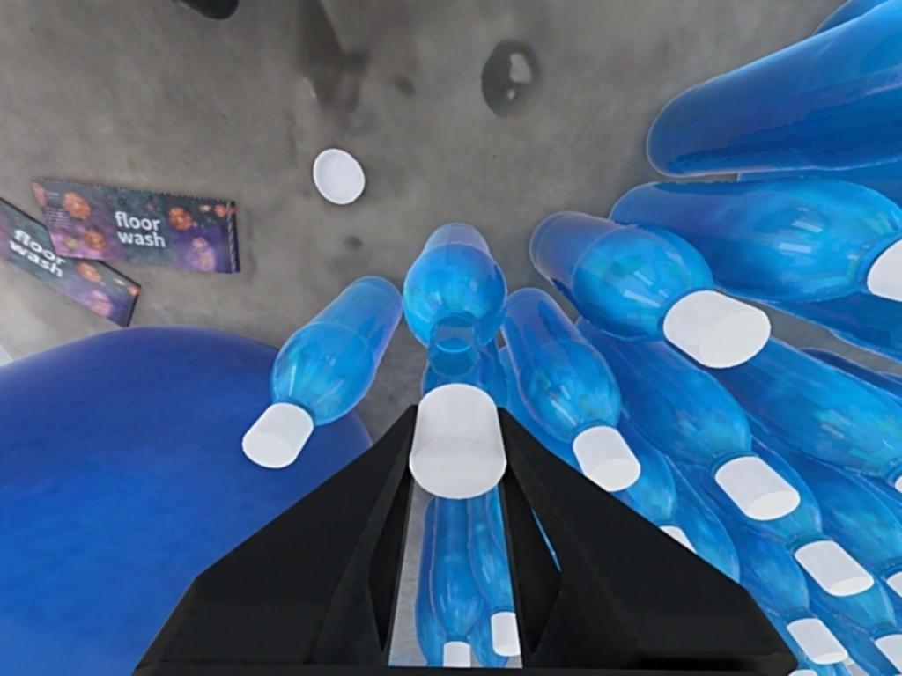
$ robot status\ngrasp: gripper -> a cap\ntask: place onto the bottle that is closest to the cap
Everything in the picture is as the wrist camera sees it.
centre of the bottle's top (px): [453, 357]
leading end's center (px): [457, 416]
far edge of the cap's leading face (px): [456, 444]
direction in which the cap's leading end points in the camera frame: [0.01, -0.46, 0.89]
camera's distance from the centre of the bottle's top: 14.0 cm
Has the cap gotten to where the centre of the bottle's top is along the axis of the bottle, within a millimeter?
no
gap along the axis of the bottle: 34.1 mm
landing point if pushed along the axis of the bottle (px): [457, 367]
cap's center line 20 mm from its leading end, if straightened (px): [456, 459]
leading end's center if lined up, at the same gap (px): [451, 404]
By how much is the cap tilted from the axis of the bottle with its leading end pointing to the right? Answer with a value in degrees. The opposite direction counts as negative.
-1
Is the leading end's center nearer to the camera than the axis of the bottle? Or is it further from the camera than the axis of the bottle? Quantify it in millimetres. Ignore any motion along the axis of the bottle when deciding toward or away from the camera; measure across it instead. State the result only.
further, 5.6 mm
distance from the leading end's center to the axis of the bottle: 6.0 mm
